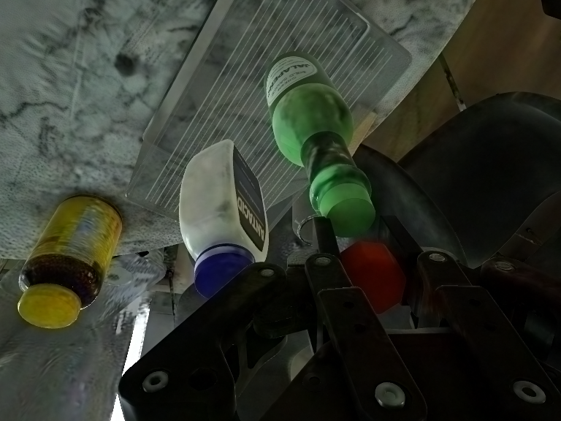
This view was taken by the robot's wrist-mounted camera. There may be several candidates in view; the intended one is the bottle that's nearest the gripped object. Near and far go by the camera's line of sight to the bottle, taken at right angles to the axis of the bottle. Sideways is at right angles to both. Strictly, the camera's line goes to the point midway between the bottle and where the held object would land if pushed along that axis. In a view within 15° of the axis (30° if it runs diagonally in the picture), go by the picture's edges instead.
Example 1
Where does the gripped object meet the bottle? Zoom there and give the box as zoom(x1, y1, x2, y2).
zoom(280, 180, 440, 340)
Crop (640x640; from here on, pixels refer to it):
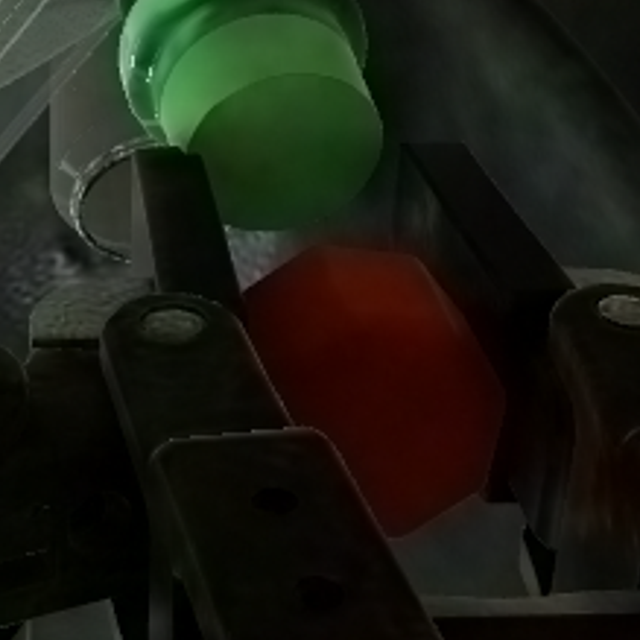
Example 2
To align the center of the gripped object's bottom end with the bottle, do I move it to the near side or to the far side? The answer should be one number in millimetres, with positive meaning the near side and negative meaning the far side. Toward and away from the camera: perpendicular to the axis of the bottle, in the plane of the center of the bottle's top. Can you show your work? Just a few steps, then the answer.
Leading end at (341, 356), bottle at (283, 156)
Gap along the axis ≈ 25.7 mm
Pushed straight on, it lands at (273, 185)
Its miss has a component of 23.8 px to the far side
Scale that way ≈ 6.92 px/mm
Offset = 23.8 / 6.92 = 3.4 mm
=> 3.4
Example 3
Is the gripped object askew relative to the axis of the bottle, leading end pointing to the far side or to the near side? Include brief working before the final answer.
If it were straight, the gripped object would be seen about 49° from end-on
It's seen about 34° from end-on
Its rear end leans 49 - 34 = 15° to the near side, so its leading end points to the far side
=> Far side
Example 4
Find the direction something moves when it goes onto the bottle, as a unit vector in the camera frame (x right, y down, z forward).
[-0.11, -0.60, 0.79]
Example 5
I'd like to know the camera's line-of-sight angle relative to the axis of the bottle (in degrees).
42°
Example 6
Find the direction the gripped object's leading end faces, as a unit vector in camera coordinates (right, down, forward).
[-0.01, -0.39, 0.92]
